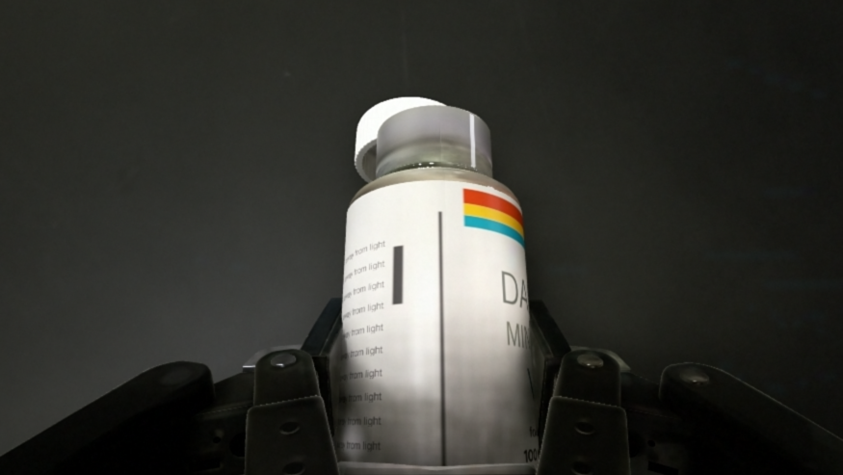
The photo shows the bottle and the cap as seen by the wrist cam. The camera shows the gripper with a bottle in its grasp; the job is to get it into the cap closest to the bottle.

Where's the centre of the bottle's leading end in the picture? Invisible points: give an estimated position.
(433, 139)

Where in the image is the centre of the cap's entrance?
(412, 167)

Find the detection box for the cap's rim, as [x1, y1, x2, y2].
[362, 136, 462, 193]

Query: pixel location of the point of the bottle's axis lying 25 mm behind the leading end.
(434, 214)

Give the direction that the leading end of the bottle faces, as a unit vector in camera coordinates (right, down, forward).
[-0.01, -0.95, 0.31]

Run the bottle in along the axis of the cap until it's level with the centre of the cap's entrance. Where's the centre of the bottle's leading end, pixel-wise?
(433, 128)

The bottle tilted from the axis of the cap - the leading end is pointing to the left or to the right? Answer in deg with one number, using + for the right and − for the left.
0

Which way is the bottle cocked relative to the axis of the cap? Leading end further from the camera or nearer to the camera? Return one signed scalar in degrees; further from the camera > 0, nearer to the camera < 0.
-5

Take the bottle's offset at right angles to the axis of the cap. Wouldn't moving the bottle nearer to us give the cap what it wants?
No

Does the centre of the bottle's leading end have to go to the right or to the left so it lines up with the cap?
Left

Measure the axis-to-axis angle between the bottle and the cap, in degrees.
5°
